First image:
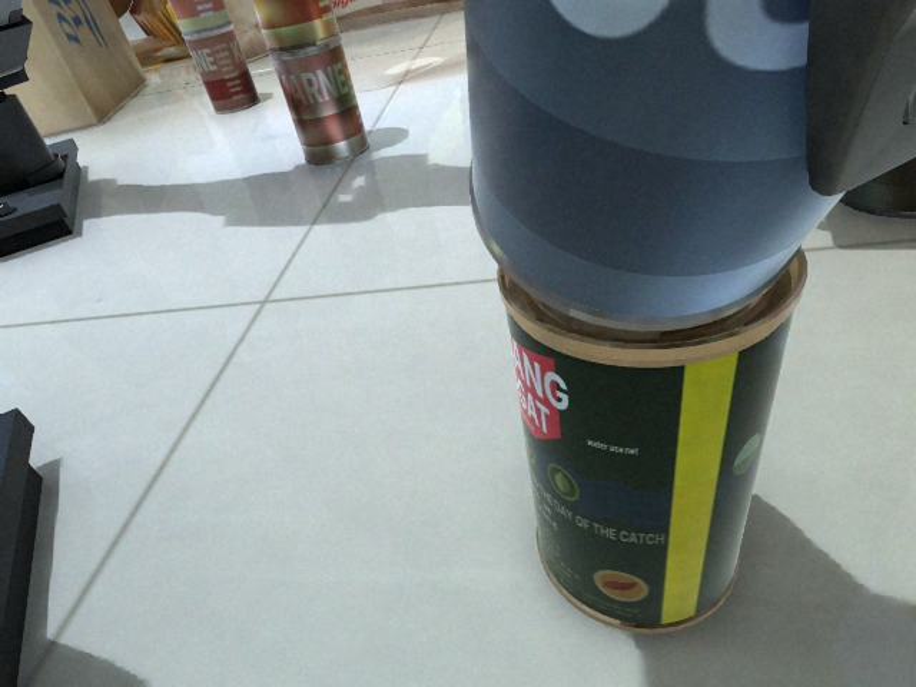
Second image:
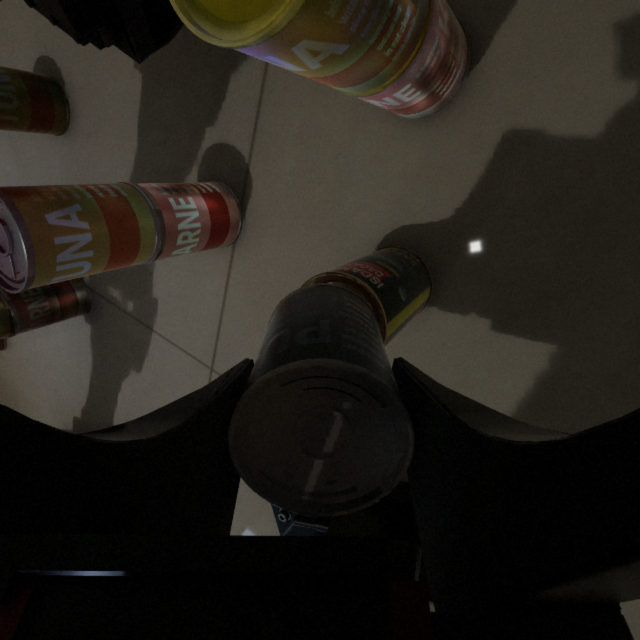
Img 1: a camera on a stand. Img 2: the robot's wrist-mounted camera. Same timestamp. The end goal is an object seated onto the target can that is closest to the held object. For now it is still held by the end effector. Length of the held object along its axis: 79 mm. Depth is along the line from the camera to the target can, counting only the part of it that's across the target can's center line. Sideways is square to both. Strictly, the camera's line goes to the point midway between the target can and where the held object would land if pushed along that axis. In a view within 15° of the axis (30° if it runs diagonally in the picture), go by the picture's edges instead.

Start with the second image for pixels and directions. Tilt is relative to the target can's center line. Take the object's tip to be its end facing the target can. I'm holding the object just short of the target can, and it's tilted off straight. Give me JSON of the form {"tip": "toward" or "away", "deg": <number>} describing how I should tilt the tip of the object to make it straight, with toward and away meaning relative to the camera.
{"tip": "toward", "deg": 22}

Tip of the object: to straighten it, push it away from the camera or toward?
Toward

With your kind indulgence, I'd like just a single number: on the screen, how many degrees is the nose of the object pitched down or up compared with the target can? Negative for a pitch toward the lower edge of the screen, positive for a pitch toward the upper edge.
+18°

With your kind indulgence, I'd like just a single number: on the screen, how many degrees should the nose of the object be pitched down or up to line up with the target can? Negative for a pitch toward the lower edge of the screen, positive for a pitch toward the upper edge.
-18°
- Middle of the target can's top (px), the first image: (641, 255)
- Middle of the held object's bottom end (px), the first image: (631, 186)
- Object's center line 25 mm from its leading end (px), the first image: (675, 54)
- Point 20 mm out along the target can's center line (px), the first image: (644, 146)
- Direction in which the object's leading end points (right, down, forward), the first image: [0.05, 0.42, 0.91]
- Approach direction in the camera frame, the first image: [0.17, 0.78, 0.61]
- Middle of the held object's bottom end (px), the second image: (323, 337)
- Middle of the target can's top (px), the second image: (335, 323)
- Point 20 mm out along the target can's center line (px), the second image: (316, 337)
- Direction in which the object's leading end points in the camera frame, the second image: [0.02, -0.35, 0.94]
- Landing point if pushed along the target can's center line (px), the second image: (336, 328)
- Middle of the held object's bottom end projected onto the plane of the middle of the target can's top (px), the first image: (630, 260)
